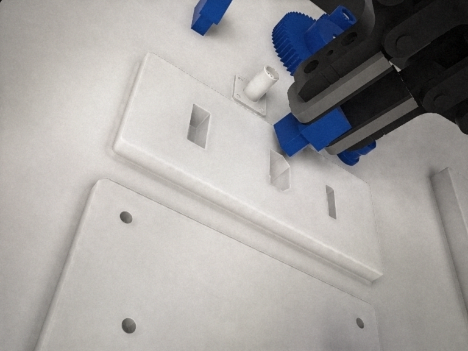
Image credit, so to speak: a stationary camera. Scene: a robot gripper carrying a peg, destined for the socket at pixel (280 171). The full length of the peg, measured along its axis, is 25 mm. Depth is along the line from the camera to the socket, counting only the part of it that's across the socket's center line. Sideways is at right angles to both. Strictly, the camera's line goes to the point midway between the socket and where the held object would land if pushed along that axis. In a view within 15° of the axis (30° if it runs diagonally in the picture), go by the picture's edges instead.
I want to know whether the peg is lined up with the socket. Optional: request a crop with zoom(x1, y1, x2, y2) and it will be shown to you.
zoom(220, 50, 360, 190)
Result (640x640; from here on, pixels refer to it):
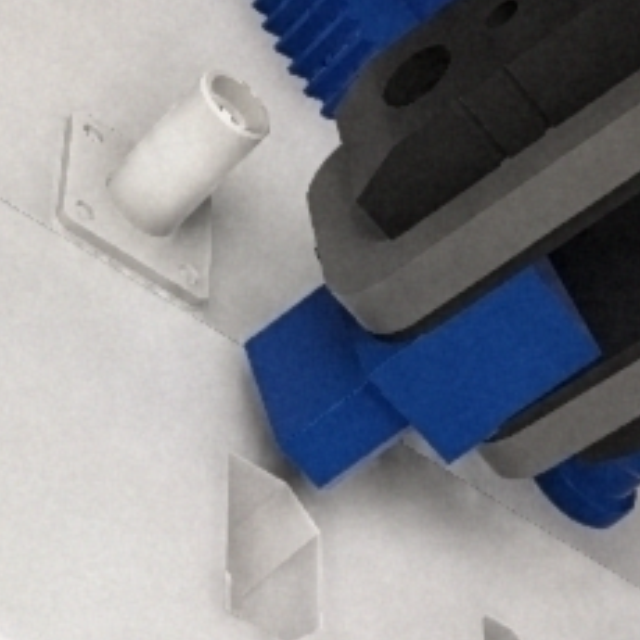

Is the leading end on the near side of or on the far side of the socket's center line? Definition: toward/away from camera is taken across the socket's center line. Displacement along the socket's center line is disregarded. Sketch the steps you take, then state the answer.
Leading end at x=287, y=421, socket at x=275, y=552
Gap along the axis ≈ 3.9 mm
Pushed straight in, it lands at x=259, y=446
Its miss has a component of 57.2 px to the far side
Scale that way ≈ 6.34 px/mm
Offset = 57.2 / 6.34 = 9.0 mm
Answer: Far side

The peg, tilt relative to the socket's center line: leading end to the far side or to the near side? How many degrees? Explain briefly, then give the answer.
If it were straight, the peg would be seen about 58° from end-on
It's seen about 78° from end-on
Its rear end leans 78 - 58 = 20° to the far side, so its leading end points to the near side
Answer: Near side, 20 deg

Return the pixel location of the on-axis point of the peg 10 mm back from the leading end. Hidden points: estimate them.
x=380, y=354

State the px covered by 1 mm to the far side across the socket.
6.6

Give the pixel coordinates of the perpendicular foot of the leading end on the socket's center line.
x=304, y=528

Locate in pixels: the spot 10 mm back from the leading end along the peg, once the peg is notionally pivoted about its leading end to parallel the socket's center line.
x=363, y=354
